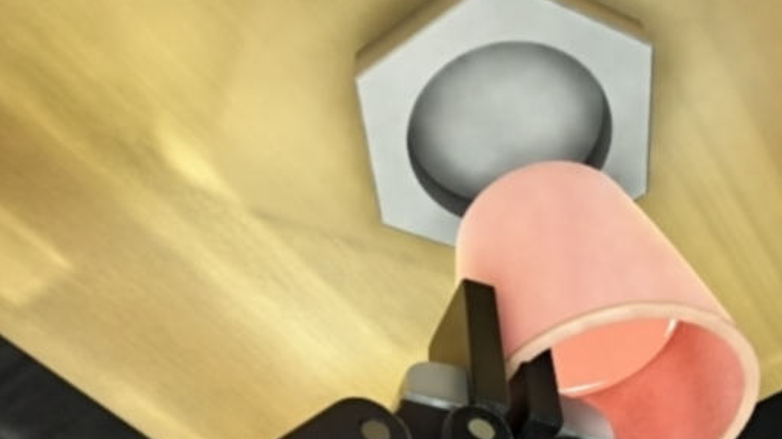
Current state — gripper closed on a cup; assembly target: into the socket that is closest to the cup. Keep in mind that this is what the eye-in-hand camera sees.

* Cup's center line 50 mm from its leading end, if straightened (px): (574, 362)
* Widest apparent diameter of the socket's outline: 207 px
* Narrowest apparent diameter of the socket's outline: 183 px
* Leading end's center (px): (543, 234)
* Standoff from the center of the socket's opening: 17.3 mm

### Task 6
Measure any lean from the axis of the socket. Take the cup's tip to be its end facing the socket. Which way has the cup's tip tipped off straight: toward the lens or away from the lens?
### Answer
Toward the lens, by 3°.

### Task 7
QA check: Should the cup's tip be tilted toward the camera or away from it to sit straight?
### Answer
The tip should be tilted 3° away from the camera.
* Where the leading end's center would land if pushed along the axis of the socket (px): (534, 200)
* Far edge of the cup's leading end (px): (557, 298)
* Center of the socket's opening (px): (510, 140)

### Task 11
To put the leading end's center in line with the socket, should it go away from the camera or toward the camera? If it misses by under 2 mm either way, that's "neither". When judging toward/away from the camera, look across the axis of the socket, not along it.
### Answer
Toward

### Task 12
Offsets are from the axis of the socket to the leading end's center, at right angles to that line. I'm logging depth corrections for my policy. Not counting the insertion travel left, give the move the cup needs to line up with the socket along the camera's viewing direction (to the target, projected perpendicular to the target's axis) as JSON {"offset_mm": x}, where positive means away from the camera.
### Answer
{"offset_mm": -20.3}

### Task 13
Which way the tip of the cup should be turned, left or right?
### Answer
It should be turned to the right.

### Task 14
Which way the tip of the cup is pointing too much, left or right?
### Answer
It points too much to the left.
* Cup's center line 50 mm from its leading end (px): (594, 366)
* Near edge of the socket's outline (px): (486, 44)
